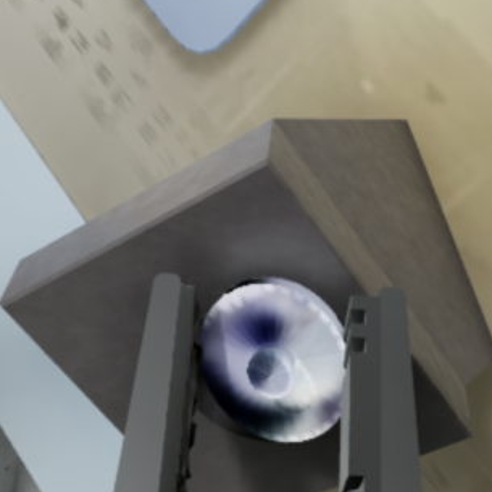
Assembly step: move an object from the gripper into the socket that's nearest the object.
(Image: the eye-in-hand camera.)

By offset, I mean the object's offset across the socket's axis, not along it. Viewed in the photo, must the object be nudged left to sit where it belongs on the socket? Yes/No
Yes

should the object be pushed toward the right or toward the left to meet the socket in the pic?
toward the left

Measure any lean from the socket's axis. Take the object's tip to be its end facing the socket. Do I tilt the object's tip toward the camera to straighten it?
Yes.

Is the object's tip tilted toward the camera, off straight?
No.

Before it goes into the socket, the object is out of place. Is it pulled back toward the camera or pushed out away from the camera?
Pulled back

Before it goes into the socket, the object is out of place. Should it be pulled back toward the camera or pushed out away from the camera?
Pushed out

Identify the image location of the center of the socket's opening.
[255, 379]

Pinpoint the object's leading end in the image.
[279, 351]

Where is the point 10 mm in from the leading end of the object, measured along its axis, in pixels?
[277, 370]

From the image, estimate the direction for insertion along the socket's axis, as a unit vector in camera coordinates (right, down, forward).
[0.12, -0.52, 0.84]

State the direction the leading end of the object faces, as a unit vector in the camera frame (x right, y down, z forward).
[0.10, -0.12, 0.99]

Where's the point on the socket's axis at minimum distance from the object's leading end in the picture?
[253, 400]

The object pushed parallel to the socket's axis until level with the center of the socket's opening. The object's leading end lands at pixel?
[281, 331]
